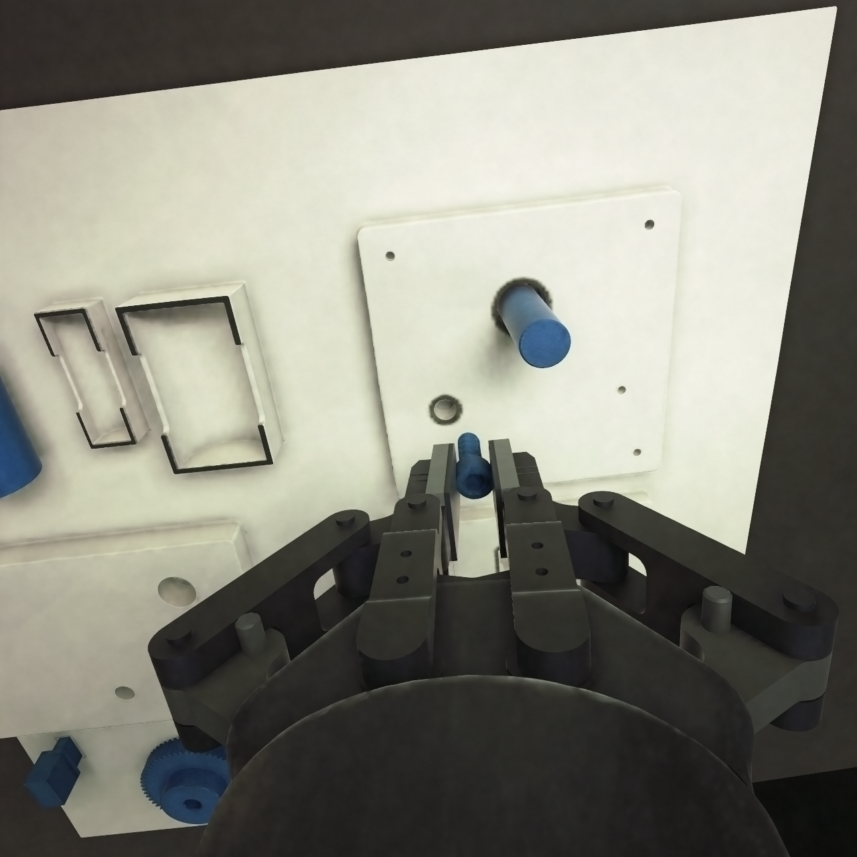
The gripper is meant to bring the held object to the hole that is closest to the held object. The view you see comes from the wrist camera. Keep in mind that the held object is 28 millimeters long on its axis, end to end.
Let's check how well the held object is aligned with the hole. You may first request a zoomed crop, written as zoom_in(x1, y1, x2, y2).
zoom_in(400, 390, 530, 520)
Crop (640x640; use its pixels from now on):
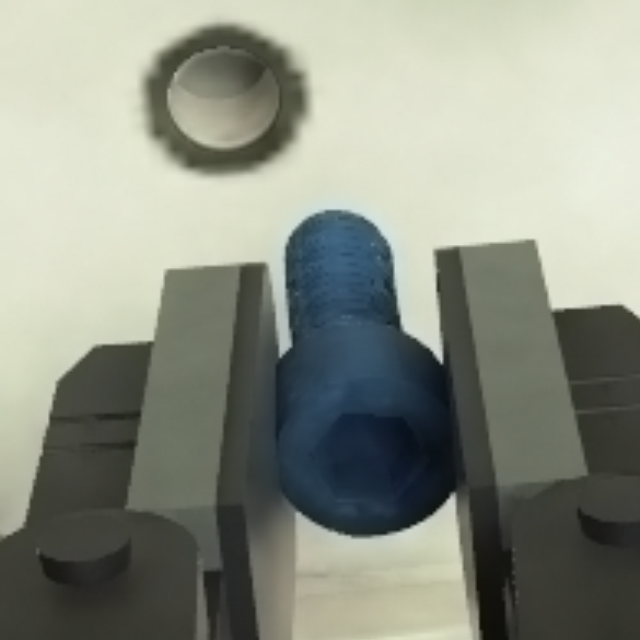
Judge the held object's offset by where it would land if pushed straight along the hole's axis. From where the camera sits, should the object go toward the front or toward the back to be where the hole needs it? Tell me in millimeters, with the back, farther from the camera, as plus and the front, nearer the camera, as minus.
-2.9 mm
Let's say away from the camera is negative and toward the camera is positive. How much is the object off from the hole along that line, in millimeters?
-2.9 mm
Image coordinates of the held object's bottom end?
(337, 256)
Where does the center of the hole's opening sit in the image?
(223, 101)
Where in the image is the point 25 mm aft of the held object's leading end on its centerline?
(365, 437)
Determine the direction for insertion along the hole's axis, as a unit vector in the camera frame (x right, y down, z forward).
[-0.04, -0.45, 0.89]
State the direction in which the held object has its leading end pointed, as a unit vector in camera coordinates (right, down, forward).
[-0.01, -0.45, 0.89]
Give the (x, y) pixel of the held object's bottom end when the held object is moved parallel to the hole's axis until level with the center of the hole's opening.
(309, 119)
